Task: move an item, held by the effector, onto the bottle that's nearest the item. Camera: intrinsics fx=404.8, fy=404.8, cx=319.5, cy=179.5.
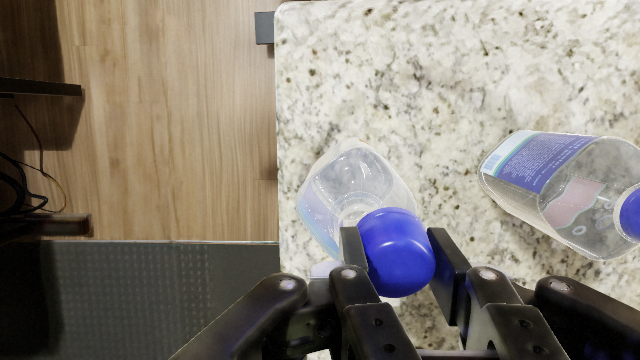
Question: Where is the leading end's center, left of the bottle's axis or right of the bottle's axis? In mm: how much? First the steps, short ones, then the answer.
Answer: Leading end at (388,236), bottle at (360,233)
Gap along the axis ≈ 22.0 mm
Pushed straight on, it lands at (383,223)
Its miss has a component of 24.6 px right
Scale that way ≈ 2.11 px/mm
Offset = 24.6 / 2.11 = 11.7 mm
Answer: right, 11.7 mm

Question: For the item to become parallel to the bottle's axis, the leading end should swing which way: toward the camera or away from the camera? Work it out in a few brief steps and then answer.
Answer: Leading end at (388,236)
20 mm back along its center line: (396,269)
If it were straight, that would be at (394,252)
The difference has a component of 17.5 px away from the camera
At about 2.55 px/mm, that's 17.5 / 2.55 = 6.9 mm
Its rear end leans asin(6.9 / 20) = 20° that way, so its leading end points toward the camera
Answer: away

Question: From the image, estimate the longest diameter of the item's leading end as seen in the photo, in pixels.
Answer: 73 px

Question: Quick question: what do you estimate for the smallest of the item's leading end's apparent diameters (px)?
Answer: 58 px

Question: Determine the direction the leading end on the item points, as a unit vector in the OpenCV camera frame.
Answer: [-0.01, -0.48, 0.87]

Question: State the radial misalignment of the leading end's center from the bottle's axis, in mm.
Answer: 11.8 mm
